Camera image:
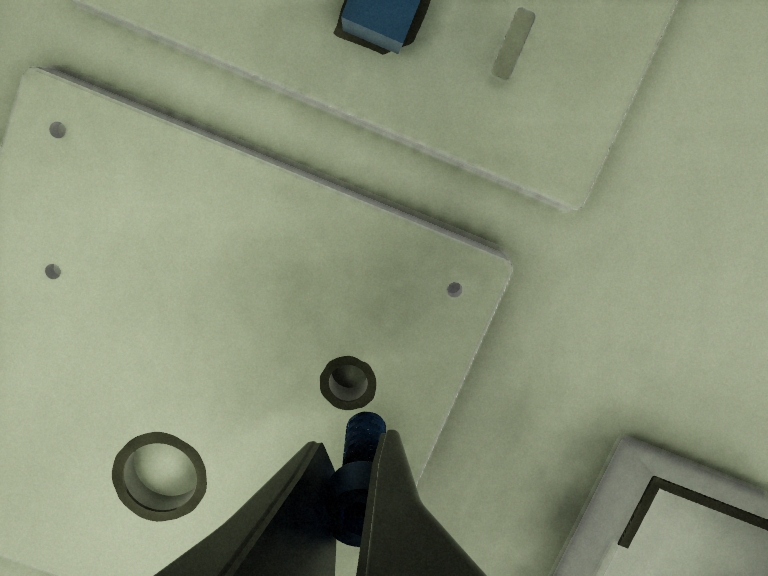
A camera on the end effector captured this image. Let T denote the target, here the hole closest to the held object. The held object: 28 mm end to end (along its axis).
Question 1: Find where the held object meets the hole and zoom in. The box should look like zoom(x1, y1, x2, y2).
zoom(280, 320, 470, 510)
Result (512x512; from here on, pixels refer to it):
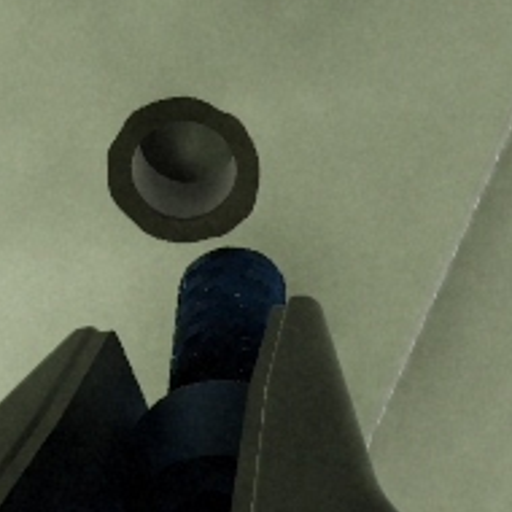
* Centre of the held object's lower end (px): (232,288)
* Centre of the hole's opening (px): (183,171)
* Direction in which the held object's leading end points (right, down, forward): [0.01, -0.38, 0.92]
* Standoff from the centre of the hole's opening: 12 mm
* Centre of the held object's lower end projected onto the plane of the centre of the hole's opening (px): (234,231)
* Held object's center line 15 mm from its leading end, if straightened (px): (228,371)
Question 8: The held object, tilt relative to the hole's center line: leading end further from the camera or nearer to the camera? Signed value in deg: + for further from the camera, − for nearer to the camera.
-11
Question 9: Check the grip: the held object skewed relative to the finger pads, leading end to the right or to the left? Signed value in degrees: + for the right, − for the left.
0
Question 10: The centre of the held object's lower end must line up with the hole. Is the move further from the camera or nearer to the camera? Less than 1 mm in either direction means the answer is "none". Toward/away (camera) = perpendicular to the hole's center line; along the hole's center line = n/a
Nearer
